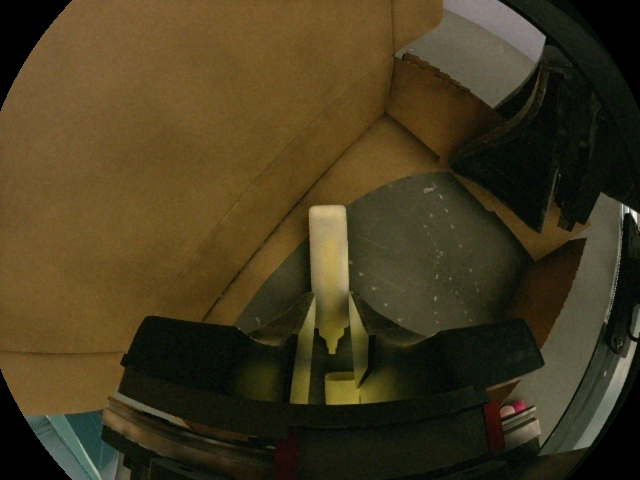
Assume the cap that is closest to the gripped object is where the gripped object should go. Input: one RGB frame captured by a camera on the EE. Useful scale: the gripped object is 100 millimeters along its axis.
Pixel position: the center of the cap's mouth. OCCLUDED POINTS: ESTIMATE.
(342,376)
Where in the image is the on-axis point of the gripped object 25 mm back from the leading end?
(331,321)
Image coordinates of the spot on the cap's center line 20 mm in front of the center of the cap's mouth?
(341,349)
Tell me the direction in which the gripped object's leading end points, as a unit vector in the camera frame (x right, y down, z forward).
[0.04, 1.00, 0.06]
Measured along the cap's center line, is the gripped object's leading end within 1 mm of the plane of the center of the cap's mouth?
no
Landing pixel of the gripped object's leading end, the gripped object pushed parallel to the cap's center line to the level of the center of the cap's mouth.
(332,372)
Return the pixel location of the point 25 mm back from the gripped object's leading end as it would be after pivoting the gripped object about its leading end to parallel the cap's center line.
(331,319)
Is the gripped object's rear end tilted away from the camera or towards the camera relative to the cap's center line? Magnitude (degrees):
11° towards
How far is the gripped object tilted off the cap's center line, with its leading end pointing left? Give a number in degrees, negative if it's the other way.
1
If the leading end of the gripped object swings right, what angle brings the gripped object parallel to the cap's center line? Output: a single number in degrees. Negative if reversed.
1
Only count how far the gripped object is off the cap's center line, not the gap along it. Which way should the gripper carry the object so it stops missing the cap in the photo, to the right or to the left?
It should carry it to the right.
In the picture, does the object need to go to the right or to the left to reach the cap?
It needs to go to the right.
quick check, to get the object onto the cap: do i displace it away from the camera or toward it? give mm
toward the camera, 6 mm
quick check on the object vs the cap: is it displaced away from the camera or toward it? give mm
away from the camera, 6 mm
